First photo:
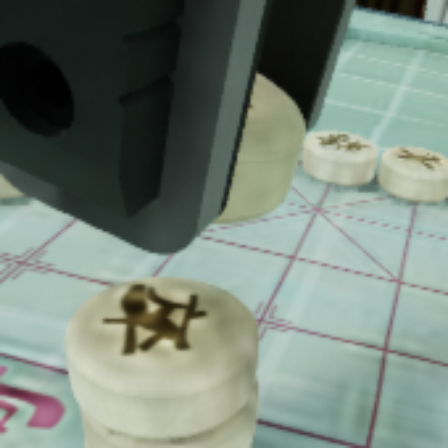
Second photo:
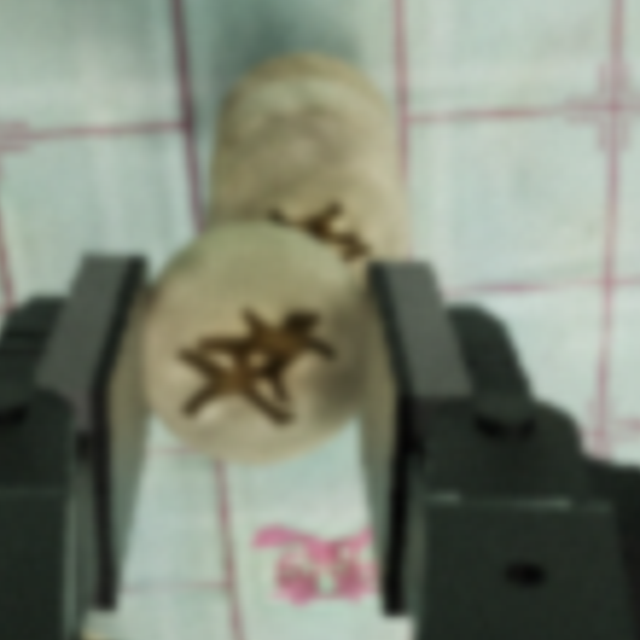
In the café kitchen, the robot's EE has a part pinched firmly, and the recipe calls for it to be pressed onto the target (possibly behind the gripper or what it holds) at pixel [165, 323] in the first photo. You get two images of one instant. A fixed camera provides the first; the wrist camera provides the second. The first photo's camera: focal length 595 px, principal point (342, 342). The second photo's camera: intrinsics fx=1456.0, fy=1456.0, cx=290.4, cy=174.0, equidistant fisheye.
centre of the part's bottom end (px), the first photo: (186, 167)
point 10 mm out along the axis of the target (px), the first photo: (162, 258)
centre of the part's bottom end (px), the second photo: (255, 326)
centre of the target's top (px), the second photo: (307, 240)
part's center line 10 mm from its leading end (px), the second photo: (254, 363)
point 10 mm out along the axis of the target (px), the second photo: (308, 283)
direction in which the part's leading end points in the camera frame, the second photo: [-0.01, -0.28, 0.96]
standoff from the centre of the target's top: 19.7 mm
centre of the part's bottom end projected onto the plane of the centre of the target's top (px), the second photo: (260, 237)
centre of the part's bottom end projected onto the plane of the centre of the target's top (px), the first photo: (188, 301)
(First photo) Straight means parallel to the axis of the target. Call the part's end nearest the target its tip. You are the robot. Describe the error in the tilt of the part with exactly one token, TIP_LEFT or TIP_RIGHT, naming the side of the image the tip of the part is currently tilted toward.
TIP_LEFT
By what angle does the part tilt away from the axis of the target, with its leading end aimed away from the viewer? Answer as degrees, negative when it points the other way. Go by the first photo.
6
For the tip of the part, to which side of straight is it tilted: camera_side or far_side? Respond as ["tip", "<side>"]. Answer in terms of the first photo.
["tip", "far_side"]
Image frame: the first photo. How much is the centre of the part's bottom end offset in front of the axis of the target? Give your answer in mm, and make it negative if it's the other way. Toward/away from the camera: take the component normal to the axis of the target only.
-4.9
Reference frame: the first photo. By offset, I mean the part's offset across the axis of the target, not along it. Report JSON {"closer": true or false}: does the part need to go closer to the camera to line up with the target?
{"closer": true}
